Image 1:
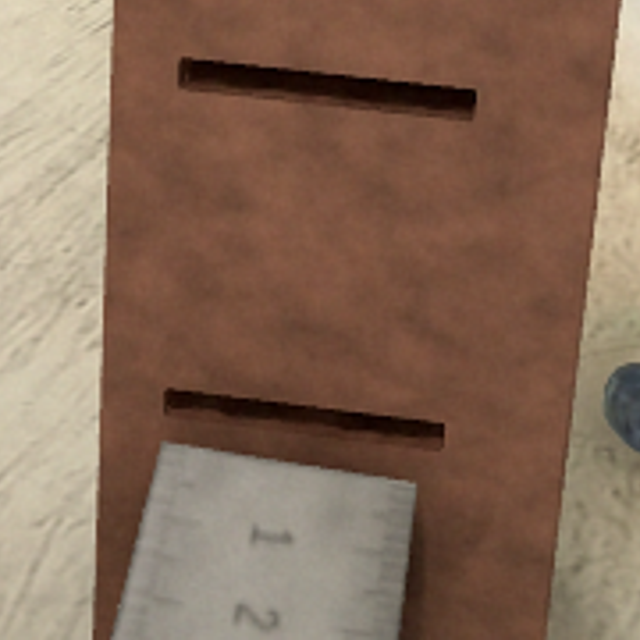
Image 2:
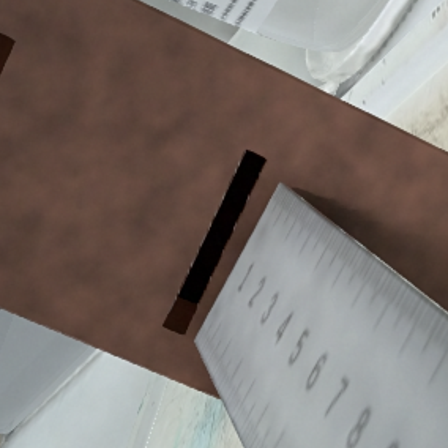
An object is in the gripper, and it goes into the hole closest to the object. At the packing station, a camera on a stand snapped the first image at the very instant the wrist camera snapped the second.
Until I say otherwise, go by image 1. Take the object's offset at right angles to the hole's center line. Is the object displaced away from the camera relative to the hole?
Yes

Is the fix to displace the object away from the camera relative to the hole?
No

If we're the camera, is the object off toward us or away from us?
away from us

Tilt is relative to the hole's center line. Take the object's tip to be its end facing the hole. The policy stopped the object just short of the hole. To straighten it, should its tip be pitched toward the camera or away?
Its tip should be pitched away from the camera.

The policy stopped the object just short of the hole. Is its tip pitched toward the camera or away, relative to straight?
Its tip is pitched toward the camera.

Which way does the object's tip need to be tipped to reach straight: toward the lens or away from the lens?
Away from the lens, by 10°.

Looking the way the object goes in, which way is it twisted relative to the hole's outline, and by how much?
Clockwise, 3°

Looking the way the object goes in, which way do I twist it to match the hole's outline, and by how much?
Counterclockwise, 3°

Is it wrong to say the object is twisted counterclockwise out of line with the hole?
Yes

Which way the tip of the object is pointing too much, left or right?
It points too much to the left.

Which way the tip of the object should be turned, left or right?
It should be turned to the right.
